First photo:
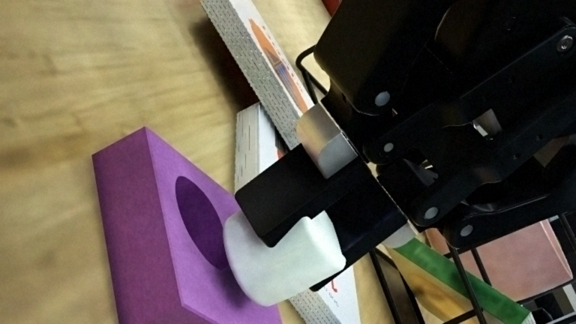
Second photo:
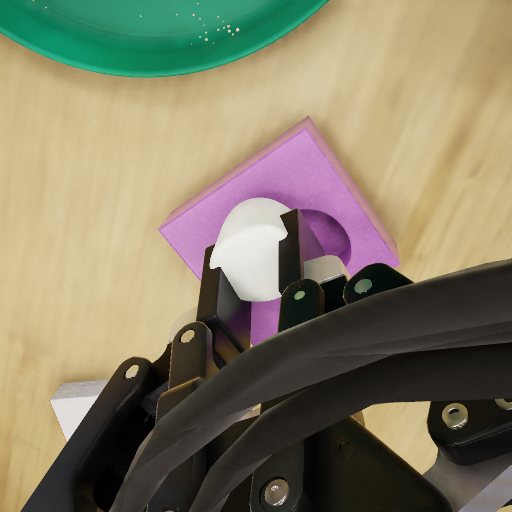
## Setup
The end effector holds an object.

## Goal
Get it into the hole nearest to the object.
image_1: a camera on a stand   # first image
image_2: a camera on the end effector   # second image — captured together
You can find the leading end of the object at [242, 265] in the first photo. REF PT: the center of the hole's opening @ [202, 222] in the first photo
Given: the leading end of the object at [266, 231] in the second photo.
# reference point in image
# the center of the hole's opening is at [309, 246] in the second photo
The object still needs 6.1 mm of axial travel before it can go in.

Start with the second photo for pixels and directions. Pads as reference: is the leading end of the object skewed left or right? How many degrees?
left, 0.6°

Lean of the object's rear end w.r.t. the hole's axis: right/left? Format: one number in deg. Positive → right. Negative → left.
-0.3

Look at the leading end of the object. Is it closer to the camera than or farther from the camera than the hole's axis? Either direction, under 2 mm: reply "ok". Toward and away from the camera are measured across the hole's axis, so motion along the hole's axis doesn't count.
closer

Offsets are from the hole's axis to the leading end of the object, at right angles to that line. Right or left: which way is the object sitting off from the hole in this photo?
left

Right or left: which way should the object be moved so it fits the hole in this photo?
right
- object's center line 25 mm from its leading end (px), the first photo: [313, 231]
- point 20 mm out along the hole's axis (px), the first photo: [257, 195]
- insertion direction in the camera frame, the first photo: [-0.86, 0.44, 0.25]
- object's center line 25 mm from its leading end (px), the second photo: [256, 260]
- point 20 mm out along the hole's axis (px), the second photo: [306, 269]
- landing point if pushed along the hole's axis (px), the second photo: [268, 224]
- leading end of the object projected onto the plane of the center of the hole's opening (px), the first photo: [225, 273]
